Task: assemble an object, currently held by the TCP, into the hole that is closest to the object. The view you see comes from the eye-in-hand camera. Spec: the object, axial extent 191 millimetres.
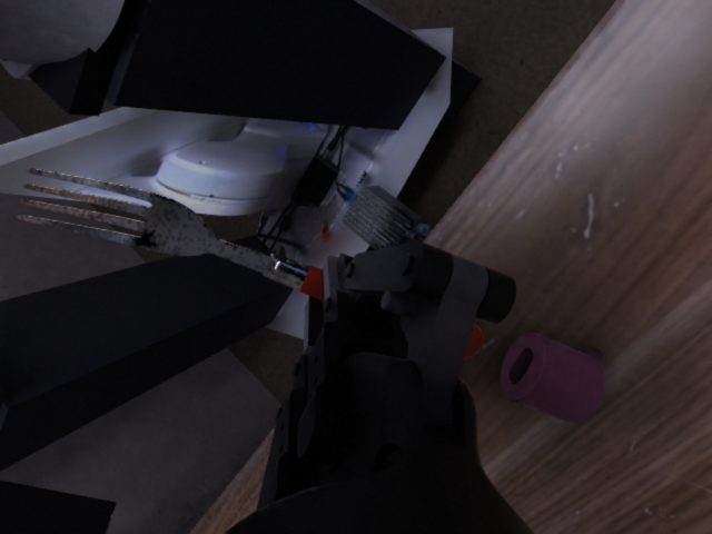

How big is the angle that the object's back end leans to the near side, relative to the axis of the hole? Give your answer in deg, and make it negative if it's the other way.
+3
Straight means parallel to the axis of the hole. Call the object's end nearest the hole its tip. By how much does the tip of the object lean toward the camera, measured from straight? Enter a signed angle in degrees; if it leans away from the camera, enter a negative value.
-3°
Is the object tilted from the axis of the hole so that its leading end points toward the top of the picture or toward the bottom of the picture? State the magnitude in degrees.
1 degree up
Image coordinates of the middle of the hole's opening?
[520, 365]
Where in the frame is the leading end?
[478, 345]
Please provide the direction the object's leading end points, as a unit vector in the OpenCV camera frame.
[0.91, 0.36, 0.21]
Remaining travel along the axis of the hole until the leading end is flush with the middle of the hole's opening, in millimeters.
23 mm
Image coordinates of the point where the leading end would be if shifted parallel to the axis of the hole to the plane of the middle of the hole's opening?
[521, 362]
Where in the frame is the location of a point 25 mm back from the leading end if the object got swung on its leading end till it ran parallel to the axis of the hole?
[430, 326]
